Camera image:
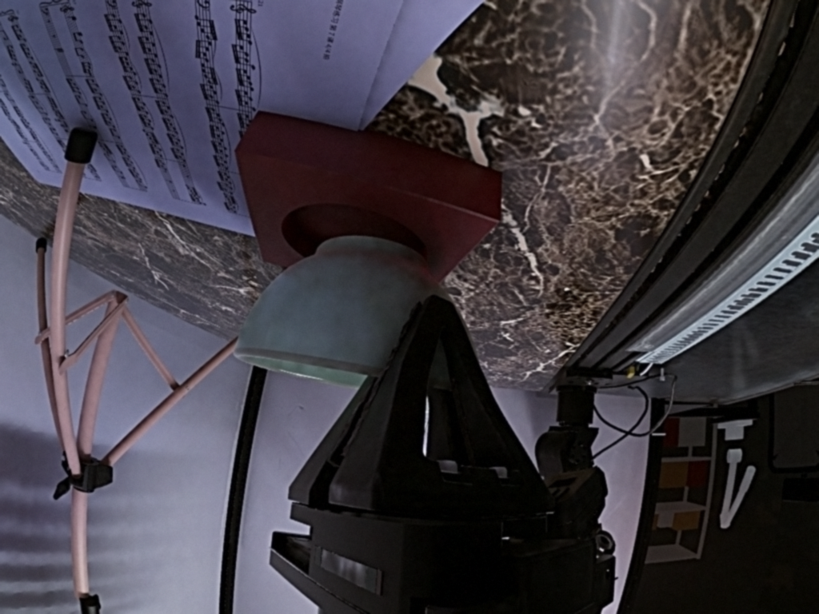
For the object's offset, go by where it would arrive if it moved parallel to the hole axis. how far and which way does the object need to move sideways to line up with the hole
11.0 mm left

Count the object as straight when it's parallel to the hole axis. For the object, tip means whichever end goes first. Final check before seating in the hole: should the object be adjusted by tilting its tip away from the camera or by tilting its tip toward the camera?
It should be adjusted by tilting its tip 3° away from the camera.

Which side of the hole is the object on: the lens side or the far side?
the far side

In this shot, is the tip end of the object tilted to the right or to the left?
It's tilted to the left.

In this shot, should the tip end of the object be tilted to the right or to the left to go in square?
It should be tilted to the right.
